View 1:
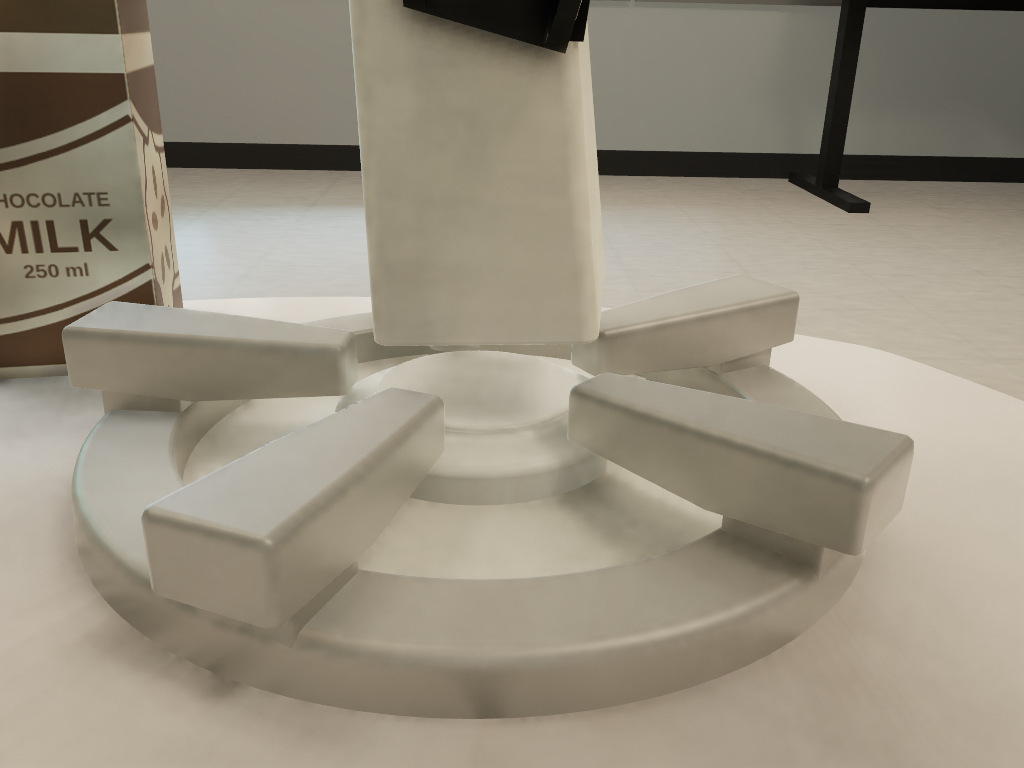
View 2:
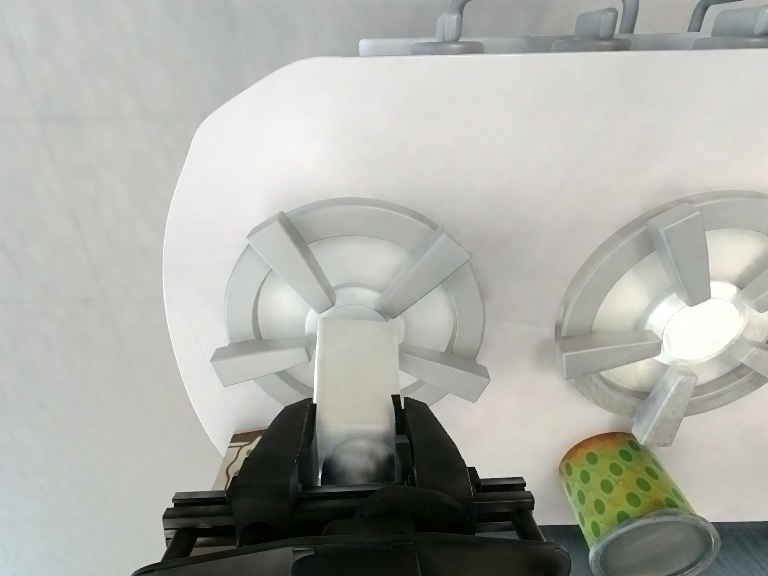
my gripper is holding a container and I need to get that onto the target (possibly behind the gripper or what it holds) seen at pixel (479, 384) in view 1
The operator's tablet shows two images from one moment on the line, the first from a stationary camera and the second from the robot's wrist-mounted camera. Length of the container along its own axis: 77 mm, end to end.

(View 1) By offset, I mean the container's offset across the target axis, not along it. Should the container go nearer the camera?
No
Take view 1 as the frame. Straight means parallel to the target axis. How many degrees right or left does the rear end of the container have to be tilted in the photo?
5° right.
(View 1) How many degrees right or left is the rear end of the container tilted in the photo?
5° left.
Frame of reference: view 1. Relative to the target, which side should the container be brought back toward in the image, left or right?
Left
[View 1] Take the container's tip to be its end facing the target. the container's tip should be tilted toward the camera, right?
yes
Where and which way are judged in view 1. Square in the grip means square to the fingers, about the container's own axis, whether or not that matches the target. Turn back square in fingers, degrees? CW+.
-7°
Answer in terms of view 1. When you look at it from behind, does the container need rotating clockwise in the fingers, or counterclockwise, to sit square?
counterclockwise
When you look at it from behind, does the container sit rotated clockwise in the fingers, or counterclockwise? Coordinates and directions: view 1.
clockwise
